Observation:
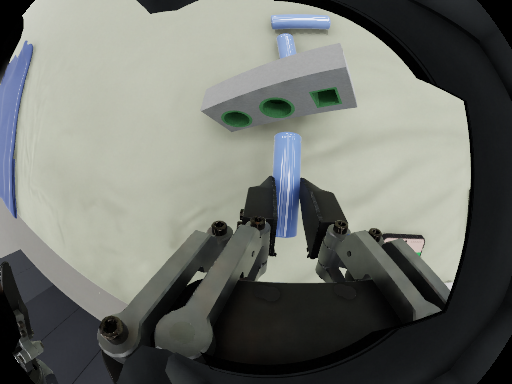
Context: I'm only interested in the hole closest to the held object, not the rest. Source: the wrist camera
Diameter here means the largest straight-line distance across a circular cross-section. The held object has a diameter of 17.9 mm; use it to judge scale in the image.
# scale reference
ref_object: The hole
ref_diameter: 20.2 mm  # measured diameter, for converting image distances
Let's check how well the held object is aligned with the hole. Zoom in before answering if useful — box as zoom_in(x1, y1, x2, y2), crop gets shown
zoom_in(180, 50, 390, 260)
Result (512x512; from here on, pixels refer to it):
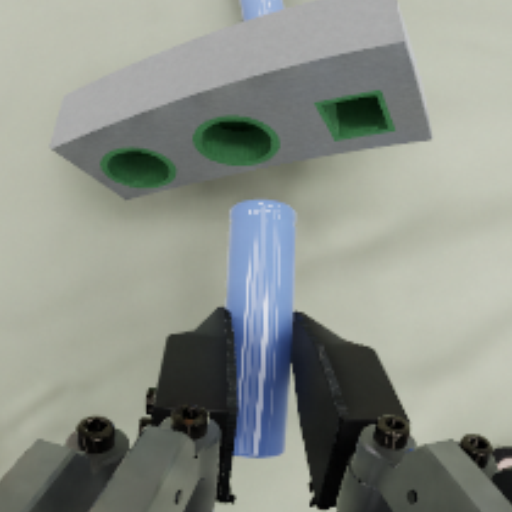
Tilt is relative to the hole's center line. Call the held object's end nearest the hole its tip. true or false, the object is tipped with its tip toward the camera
true
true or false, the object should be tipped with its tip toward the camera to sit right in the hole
false
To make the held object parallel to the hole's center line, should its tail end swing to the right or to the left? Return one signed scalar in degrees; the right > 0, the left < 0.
-1
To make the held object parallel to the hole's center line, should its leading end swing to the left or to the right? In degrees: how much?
right, 1 degree
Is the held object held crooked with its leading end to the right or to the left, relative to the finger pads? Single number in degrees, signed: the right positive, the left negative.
0
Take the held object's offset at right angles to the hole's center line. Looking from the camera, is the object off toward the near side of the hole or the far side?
Far side
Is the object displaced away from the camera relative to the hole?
Yes
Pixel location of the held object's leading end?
[263, 209]
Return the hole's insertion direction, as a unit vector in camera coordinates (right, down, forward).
[0.10, -0.97, 0.21]
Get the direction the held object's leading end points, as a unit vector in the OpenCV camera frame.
[0.06, -1.00, 0.04]
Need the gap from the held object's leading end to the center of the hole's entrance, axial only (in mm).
20 mm
